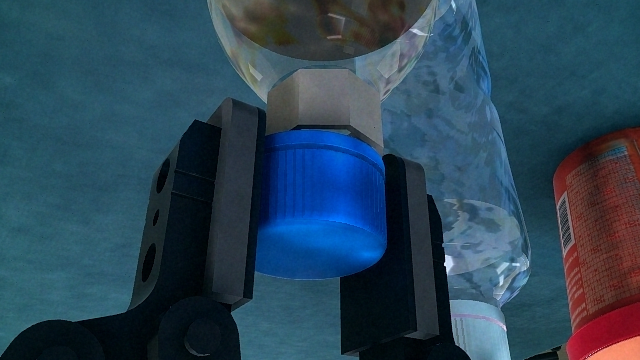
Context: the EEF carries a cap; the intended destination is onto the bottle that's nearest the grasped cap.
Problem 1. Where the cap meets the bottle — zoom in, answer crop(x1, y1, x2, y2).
crop(160, 50, 410, 300)
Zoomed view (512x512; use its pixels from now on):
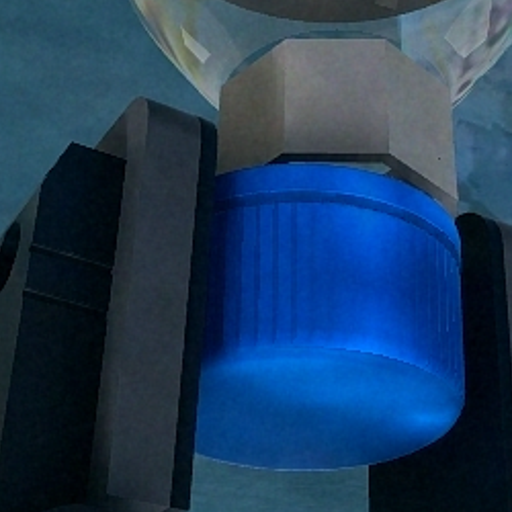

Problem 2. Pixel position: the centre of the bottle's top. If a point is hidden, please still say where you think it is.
(334, 229)

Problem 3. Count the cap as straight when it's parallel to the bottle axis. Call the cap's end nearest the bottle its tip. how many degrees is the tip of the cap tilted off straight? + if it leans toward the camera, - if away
+6°

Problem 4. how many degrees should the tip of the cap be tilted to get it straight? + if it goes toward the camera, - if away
-6°

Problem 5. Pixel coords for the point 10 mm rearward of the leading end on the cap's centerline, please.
(301, 340)

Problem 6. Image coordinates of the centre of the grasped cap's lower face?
(302, 248)

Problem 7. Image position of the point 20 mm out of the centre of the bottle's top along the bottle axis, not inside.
(334, 407)

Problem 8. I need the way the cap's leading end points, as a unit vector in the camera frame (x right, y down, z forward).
[0.00, -0.87, 0.49]

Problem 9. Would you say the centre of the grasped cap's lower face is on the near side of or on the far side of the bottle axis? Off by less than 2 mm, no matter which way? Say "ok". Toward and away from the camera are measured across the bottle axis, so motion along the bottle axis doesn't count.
ok

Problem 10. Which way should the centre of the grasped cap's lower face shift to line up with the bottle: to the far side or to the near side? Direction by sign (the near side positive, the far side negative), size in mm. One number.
-0.3

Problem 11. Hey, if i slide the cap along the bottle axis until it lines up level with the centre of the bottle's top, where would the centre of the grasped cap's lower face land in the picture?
(302, 227)

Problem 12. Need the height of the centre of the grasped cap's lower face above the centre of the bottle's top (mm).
2.5

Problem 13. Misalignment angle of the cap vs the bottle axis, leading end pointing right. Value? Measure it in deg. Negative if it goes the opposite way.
0
